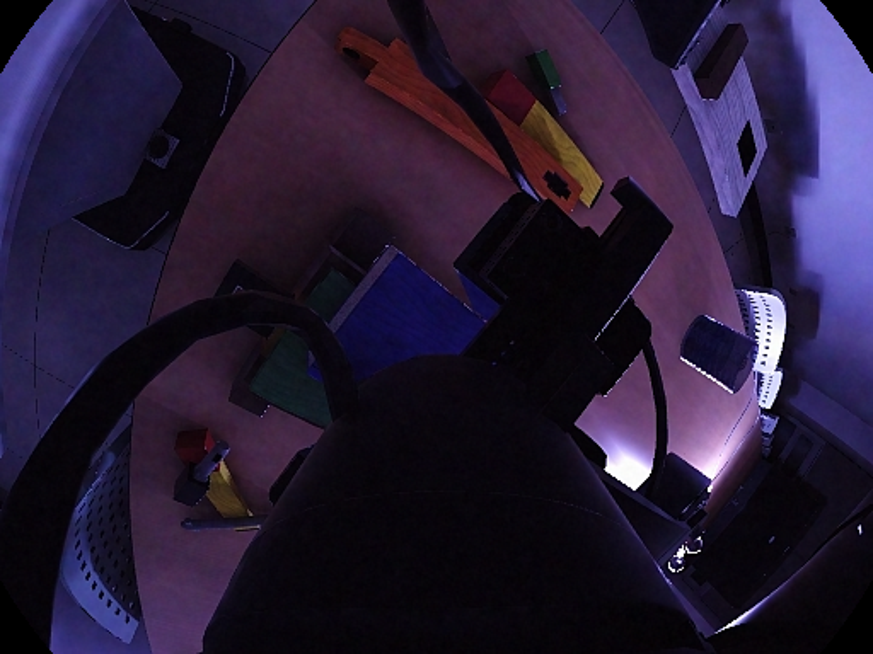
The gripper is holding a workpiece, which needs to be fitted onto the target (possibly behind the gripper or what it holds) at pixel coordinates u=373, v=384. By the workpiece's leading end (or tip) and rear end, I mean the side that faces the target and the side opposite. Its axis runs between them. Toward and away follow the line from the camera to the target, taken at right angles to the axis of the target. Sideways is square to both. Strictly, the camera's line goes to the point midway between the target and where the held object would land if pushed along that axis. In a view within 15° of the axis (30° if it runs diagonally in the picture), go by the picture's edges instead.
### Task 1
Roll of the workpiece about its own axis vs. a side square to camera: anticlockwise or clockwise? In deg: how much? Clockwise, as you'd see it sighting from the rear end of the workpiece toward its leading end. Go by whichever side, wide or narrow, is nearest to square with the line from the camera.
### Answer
anticlockwise, 21°
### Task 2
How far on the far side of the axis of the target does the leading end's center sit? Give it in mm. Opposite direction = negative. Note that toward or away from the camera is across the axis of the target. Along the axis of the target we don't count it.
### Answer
-8.3
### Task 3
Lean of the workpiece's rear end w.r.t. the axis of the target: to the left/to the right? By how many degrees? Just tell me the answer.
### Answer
left, 2°
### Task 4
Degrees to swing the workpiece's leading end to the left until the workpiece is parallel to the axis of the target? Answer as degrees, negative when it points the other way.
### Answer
2
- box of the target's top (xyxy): [247, 268, 482, 461]
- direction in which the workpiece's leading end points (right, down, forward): [-0.32, -0.41, 0.86]
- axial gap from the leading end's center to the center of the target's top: 12.3 mm
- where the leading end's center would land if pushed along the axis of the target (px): [420, 344]
